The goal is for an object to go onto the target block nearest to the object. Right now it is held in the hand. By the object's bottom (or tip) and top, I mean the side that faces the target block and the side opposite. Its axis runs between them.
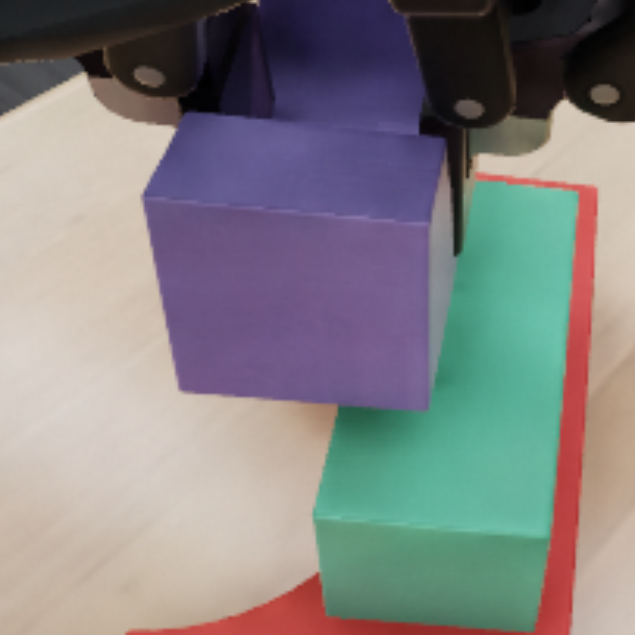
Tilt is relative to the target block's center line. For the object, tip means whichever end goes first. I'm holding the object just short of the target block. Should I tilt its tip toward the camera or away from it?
Away from the camera.

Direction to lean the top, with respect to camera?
Toward the camera.

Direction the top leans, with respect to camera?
Away from the camera.

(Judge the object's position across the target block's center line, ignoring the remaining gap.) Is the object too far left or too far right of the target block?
left

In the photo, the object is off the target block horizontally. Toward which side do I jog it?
The right side

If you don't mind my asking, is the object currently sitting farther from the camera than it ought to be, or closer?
farther
